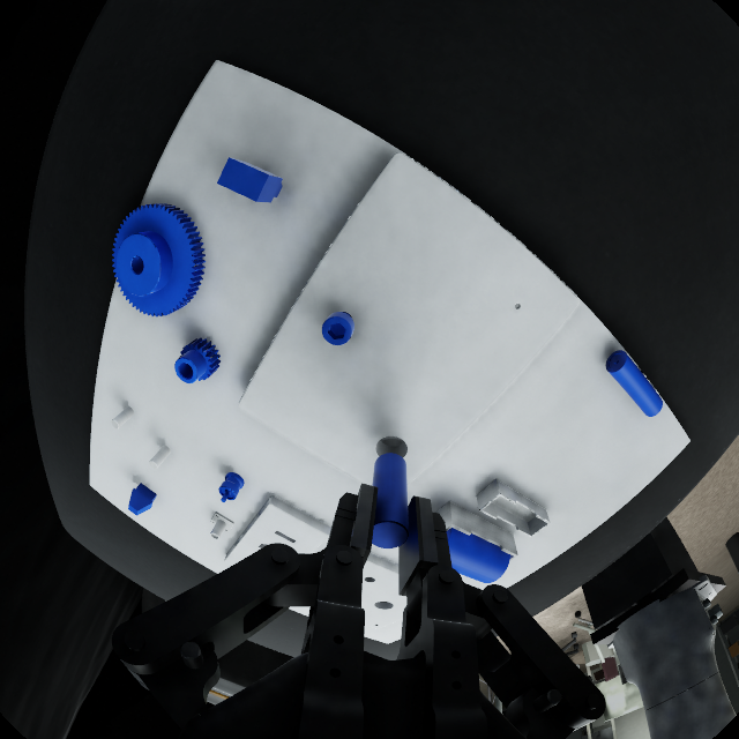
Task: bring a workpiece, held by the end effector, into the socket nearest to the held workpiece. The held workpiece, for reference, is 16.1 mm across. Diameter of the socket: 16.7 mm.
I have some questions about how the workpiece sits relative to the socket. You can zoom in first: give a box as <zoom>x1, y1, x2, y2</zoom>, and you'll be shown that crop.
<zoom>290, 370, 480, 560</zoom>
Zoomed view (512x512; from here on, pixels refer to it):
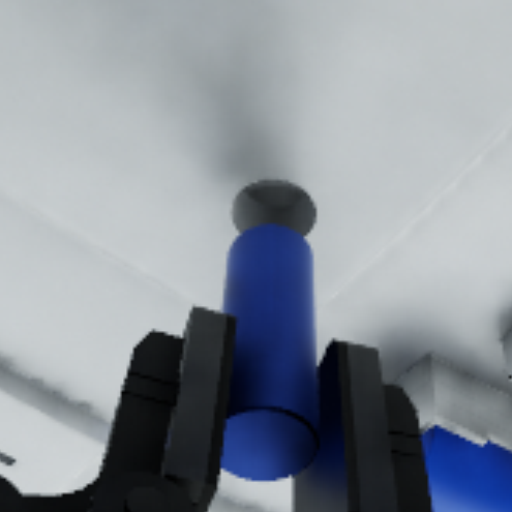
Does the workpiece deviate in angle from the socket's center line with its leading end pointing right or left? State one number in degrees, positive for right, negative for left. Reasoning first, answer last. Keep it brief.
Leading end at (270, 259)
30 mm back along its center line: (266, 363)
If it were straight, that would be at (259, 377)
The difference has a component of 5.1 px right
At about 6.26 px/mm, that's 5.1 / 6.26 = 0.8 mm
Its tail end leans asin(0.8 / 30) = 2° that way, so its leading end points left
So: -2
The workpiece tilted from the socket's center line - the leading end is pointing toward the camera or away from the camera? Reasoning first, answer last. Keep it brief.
Leading end at (270, 259)
30 mm back along its center line: (266, 363)
If it were straight, that would be at (259, 377)
The difference has a component of 13.6 px toward the camera
At about 4.13 px/mm, that's 13.6 / 4.13 = 3.3 mm
Its tail end leans asin(3.3 / 30) = 6° that way, so its leading end points away from the camera
So: Away
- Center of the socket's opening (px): (273, 214)
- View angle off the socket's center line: 38°
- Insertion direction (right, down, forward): [0.10, -0.42, 0.90]
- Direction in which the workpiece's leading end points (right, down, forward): [0.07, -0.32, 0.95]
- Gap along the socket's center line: 13.5 mm
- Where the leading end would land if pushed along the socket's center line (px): (273, 215)
